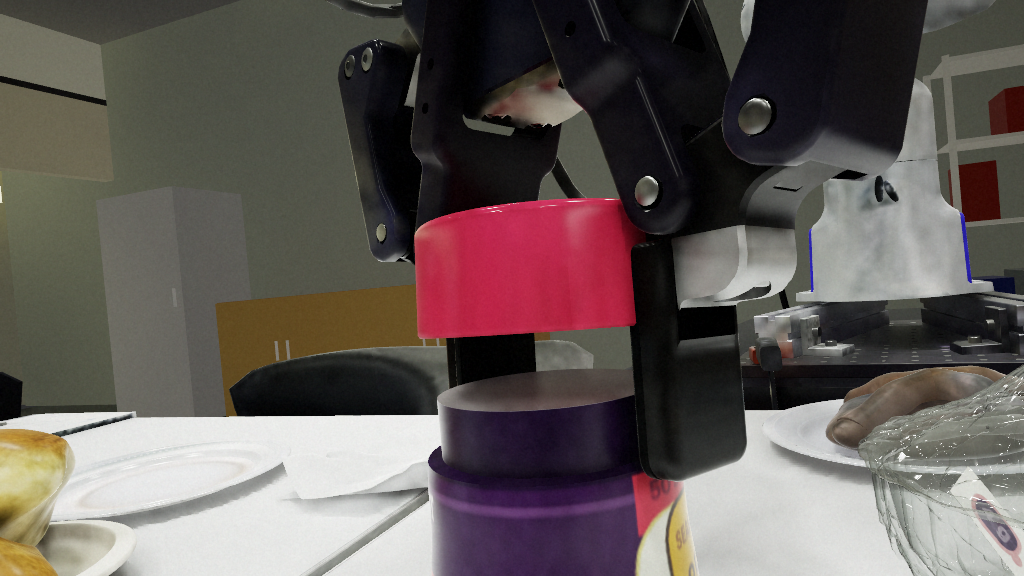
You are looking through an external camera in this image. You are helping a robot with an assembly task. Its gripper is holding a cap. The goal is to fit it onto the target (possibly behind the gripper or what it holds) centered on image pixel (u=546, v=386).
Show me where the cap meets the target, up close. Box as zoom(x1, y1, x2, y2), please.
zoom(340, 50, 810, 520)
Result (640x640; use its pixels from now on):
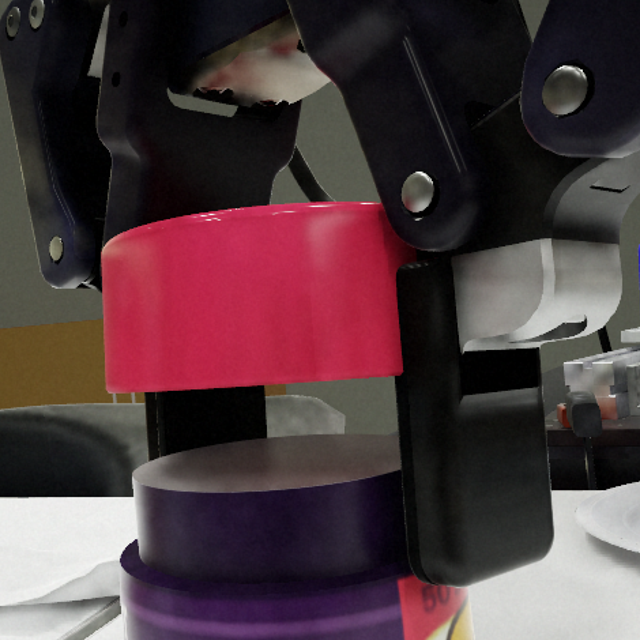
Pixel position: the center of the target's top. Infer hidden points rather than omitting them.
(280, 458)
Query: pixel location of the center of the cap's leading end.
(287, 380)
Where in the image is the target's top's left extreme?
(132, 470)
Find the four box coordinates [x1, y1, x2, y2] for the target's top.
[132, 433, 433, 492]
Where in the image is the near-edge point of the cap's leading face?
(289, 383)
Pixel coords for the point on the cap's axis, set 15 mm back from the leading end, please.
(279, 275)
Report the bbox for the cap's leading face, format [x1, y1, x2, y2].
[106, 368, 471, 393]
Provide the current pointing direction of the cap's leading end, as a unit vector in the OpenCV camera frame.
[0.07, 1.00, -0.06]
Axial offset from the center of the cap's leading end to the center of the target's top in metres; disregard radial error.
0.0109 m
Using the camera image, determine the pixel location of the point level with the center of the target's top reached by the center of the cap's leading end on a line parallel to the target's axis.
(294, 457)
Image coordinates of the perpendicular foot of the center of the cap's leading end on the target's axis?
(273, 381)
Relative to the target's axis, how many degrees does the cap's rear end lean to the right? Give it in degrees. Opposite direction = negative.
1
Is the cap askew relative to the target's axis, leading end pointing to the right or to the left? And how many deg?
1° left
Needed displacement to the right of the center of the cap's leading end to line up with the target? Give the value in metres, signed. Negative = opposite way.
-0.0019
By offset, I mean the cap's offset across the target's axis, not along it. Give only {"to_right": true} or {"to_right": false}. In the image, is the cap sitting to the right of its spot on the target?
{"to_right": true}
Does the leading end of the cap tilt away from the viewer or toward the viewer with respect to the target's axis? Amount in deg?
4° toward
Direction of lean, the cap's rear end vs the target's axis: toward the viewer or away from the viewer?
Away
